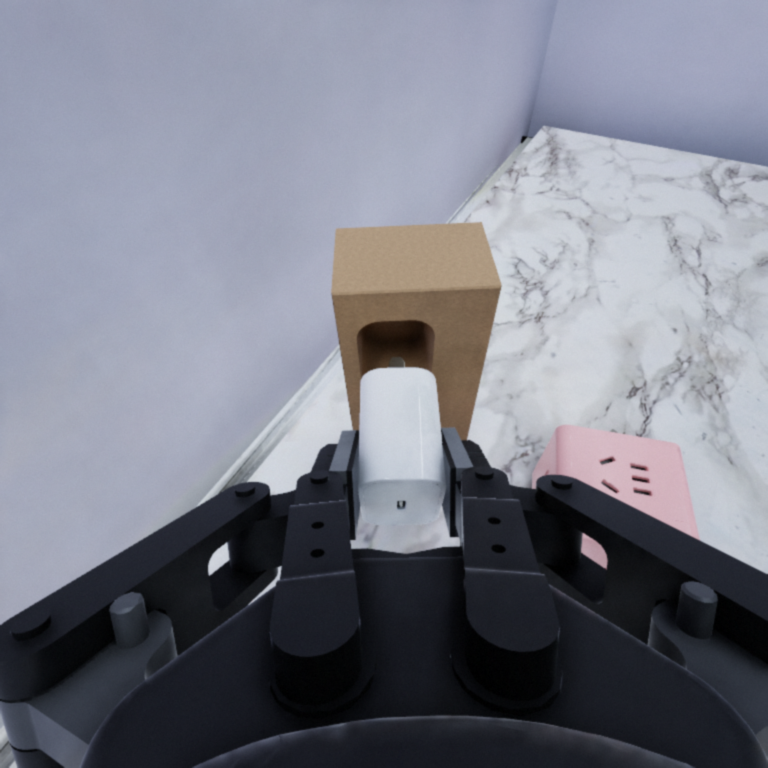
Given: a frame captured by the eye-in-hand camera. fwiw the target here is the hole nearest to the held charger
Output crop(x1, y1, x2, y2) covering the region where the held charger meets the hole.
crop(270, 260, 560, 550)
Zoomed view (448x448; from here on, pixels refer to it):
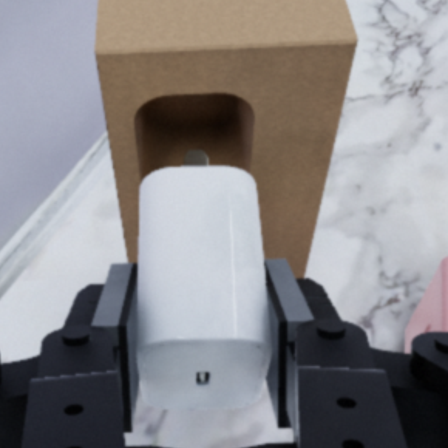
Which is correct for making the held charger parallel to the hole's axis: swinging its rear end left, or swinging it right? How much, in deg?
Right, 1°
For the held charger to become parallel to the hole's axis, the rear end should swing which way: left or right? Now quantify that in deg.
Right, 1°
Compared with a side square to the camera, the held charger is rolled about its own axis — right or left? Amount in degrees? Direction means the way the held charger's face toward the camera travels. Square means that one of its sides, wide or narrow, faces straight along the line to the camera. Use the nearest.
Right, 2°
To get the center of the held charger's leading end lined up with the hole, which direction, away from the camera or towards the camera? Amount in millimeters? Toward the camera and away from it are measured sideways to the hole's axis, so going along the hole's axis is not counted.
Away, 3.1 mm
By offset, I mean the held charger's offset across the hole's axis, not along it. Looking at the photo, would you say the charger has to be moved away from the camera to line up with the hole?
Yes
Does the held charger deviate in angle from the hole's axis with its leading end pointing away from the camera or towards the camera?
Towards
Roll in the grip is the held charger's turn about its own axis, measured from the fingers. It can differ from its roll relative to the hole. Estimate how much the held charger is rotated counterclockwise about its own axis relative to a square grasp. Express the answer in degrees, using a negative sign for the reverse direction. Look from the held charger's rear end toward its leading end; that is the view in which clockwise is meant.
-1
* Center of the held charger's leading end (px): (195, 166)
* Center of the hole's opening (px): (194, 156)
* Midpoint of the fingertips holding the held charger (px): (199, 310)
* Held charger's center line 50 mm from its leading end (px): (201, 345)
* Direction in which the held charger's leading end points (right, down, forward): [-0.01, -0.81, 0.58]
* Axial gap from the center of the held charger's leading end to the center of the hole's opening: 6.2 mm
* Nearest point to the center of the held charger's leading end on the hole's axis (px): (195, 173)
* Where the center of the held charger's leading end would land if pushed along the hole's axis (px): (193, 148)
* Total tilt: 4°
